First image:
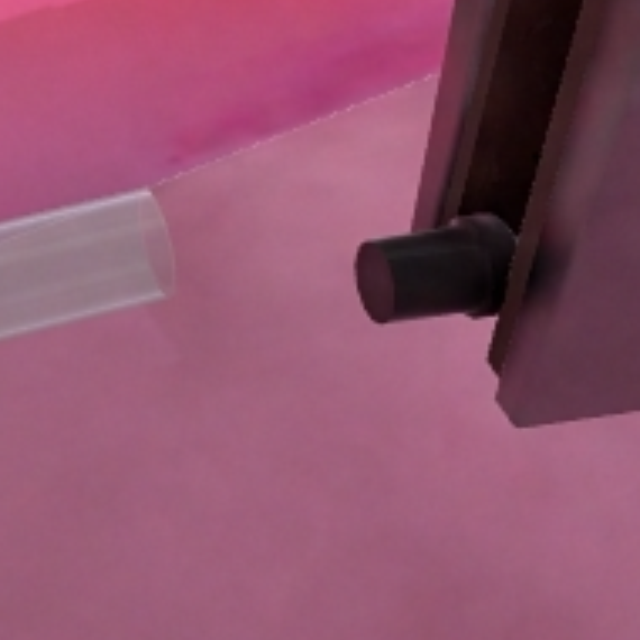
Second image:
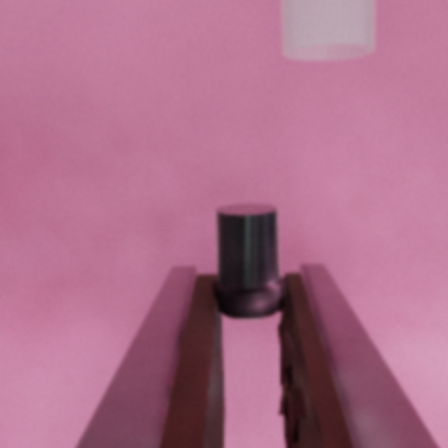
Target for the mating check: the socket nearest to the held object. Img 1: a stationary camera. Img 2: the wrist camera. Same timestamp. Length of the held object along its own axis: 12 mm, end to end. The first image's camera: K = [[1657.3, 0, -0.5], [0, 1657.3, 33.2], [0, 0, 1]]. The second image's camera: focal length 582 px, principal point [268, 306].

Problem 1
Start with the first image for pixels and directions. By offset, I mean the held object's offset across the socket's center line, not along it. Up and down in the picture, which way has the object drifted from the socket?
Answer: Down
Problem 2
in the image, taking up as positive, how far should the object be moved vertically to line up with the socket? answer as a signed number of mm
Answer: +7.6 mm
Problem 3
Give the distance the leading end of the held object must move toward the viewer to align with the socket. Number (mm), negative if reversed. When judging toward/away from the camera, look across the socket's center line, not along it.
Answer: -5.5
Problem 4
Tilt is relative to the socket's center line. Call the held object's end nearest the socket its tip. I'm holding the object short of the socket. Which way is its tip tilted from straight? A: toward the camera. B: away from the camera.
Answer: A
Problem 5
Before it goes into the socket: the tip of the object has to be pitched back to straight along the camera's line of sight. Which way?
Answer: Away from the lens
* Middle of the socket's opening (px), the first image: [155, 242]
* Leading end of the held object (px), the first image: [374, 282]
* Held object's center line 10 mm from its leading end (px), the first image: [482, 265]
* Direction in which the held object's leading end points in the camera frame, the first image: [-0.97, 0.11, -0.24]
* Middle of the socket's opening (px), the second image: [328, 52]
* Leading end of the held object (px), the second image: [246, 209]
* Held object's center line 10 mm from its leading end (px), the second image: [249, 293]
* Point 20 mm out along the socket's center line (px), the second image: [330, 245]
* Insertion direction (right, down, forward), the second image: [-0.04, -0.97, -0.24]
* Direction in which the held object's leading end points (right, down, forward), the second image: [-0.02, -0.94, -0.34]
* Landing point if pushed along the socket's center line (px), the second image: [240, 58]
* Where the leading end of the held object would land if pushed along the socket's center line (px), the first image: [195, 328]
